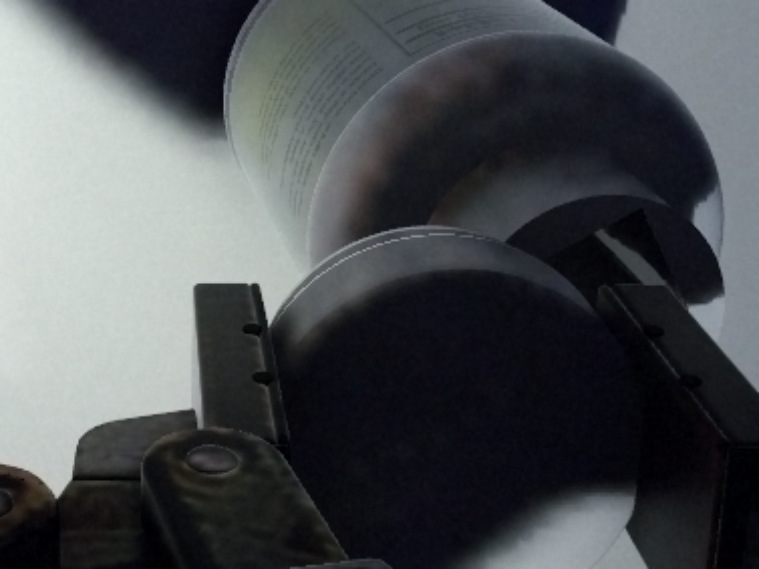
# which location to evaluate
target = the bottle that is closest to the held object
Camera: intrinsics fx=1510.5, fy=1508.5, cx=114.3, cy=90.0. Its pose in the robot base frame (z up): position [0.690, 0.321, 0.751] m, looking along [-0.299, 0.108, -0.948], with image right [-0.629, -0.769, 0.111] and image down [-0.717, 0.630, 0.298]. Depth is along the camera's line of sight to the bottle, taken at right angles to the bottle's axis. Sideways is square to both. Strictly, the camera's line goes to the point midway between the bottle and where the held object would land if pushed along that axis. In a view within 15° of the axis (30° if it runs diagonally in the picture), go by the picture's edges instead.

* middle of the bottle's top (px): (594, 321)
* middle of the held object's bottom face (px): (422, 381)
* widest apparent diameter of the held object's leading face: 332 px
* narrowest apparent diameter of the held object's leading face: 299 px
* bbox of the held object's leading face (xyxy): [258, 226, 587, 528]
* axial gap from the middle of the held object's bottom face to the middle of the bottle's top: 9.7 mm
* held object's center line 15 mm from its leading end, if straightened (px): (467, 453)
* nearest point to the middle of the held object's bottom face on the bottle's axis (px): (630, 359)
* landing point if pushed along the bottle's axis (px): (396, 341)
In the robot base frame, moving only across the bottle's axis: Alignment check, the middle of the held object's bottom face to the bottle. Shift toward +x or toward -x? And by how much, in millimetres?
-x, 14.1 mm
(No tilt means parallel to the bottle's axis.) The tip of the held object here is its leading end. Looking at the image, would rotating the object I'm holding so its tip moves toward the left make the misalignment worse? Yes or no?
No
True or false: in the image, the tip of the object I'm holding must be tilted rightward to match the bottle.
False
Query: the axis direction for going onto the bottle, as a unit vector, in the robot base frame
[0.00, 0.00, -1.00]
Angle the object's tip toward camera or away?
toward
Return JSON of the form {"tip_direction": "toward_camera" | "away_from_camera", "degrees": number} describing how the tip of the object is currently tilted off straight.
{"tip_direction": "away_from_camera", "degrees": 7}
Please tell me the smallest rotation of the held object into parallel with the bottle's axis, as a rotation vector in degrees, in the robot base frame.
[4, -7, 0]
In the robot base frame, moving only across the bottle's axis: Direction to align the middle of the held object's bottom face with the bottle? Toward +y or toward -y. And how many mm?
-y, 19.2 mm
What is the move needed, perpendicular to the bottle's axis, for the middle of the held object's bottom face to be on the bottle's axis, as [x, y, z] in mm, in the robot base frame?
[-14.1, -19.2, 0.0]
